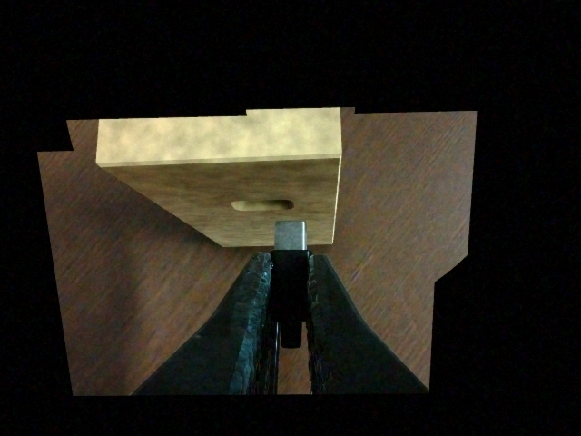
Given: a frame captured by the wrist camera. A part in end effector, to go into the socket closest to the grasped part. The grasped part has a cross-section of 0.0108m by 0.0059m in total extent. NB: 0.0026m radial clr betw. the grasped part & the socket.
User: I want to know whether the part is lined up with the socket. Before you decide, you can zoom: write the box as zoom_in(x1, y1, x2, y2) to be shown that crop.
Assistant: zoom_in(140, 190, 350, 400)
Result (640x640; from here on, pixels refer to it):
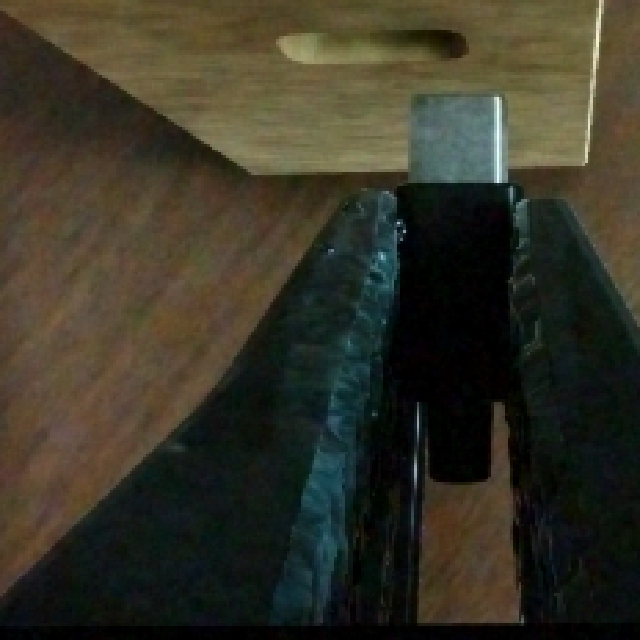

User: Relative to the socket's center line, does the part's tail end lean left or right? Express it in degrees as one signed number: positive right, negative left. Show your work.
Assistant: Leading end at (457, 95)
30 mm back along its center line: (459, 461)
If it were straight, that would be at (463, 463)
The difference has a component of 2.4 px left
At about 12.34 px/mm, that's 2.4 / 12.34 = 0.2 mm
Its tail end leans asin(0.2 / 30) = 0° that way
Answer: 0

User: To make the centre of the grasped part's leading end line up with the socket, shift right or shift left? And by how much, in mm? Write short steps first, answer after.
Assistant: Leading end at (457, 95), socket at (374, 47)
Gap along the axis ≈ 4.3 mm
Pushed straight in, it lands at (457, 45)
Its miss has a component of 82.6 px right
Scale that way ≈ 11.72 px/mm
Offset = 82.6 / 11.72 = 7.0 mm
Answer: left, 7.0 mm

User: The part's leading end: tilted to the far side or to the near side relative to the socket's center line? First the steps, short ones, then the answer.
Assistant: If it were straight, the part would be seen about 79° from end-on
It's seen about 83° from end-on
Its tail end leans 83 - 79 = 4° to the far side, so its leading end points to the near side
Answer: near side
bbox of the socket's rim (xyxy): [275, 30, 469, 63]
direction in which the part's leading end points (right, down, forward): [-0.01, -0.99, 0.13]
